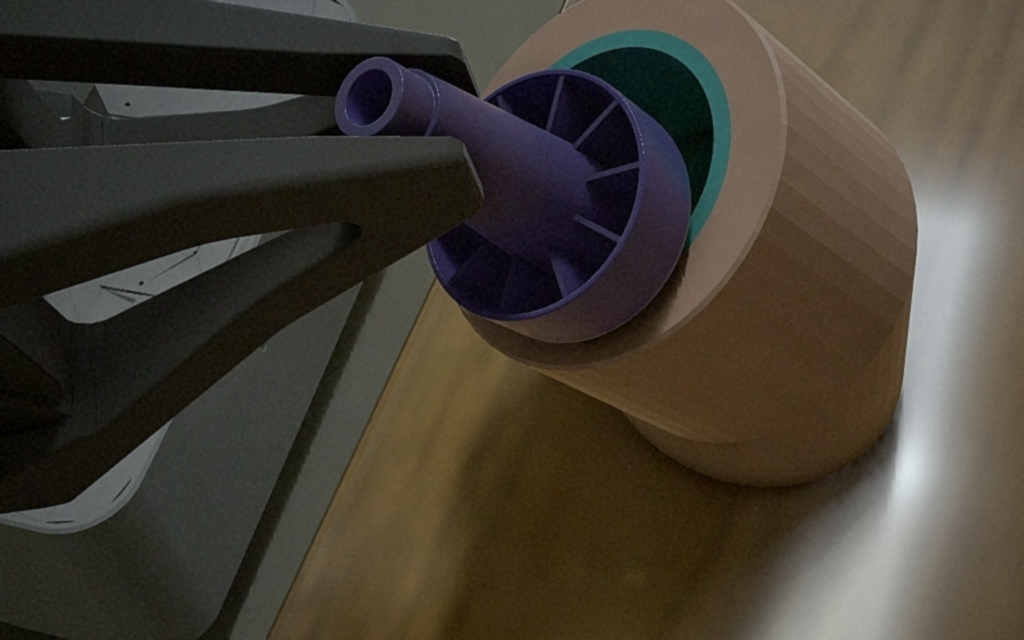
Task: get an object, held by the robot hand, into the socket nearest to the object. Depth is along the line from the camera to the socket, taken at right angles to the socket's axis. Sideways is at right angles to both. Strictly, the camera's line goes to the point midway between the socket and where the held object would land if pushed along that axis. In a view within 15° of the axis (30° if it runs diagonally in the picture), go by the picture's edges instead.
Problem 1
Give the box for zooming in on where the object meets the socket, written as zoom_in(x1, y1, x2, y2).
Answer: zoom_in(220, 0, 800, 580)
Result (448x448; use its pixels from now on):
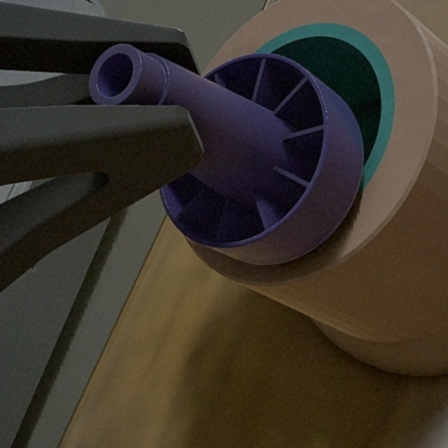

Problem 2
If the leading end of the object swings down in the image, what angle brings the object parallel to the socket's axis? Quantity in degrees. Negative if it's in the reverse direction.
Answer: 0

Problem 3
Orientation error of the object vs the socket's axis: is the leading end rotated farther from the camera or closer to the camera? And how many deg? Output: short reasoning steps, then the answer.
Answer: If it were straight, the object would be seen about 42° from end-on
It's seen about 38° from end-on
Its back end leans 42 - 38 = 4° closer to the camera, so its leading end points farther from the camera
=> 4 degrees farther

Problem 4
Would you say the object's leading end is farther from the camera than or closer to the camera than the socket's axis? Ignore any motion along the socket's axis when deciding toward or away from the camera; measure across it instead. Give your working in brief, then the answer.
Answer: Leading end at (285, 175), socket at (292, 130)
Gap along the axis ≈ 2.0 mm
Pushed straight in, it lands at (291, 179)
Its miss has a component of 24.7 px closer to the camera
Scale that way ≈ 3.96 px/mm
Offset = 24.7 / 3.96 = 6.2 mm
=> closer
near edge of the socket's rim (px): (361, 171)
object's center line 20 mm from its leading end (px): (224, 139)
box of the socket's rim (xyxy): [212, 36, 381, 227]
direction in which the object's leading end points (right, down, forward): [0.56, 0.27, 0.78]
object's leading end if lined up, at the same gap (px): (286, 126)
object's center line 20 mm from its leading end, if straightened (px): (218, 136)
